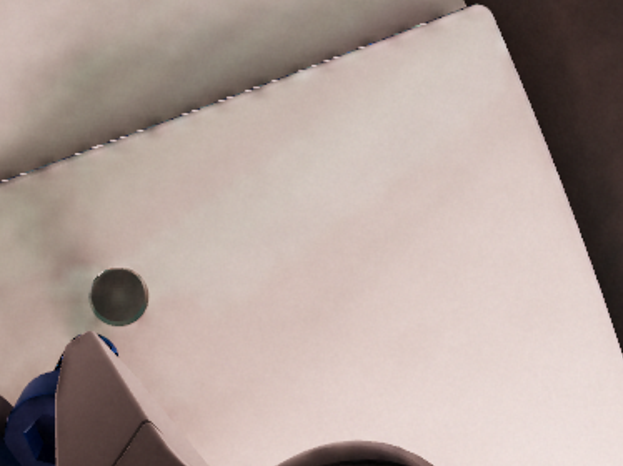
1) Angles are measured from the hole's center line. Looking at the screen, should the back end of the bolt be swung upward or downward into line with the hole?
upward

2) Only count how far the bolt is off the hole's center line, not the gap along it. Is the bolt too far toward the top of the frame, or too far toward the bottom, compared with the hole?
Too far toward the bottom

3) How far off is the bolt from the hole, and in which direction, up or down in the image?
9 mm down

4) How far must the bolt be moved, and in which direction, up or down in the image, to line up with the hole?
9 mm up

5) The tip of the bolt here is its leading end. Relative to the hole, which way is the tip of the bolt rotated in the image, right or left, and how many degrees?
Right, 8 degrees

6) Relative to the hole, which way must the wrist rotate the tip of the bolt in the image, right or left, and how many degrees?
Left, 8 degrees

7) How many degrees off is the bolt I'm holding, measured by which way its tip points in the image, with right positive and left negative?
8°

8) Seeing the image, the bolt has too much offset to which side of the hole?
The left

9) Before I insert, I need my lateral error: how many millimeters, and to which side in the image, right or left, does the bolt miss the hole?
4 mm, left

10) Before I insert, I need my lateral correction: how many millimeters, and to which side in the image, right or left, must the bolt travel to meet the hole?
4 mm, right
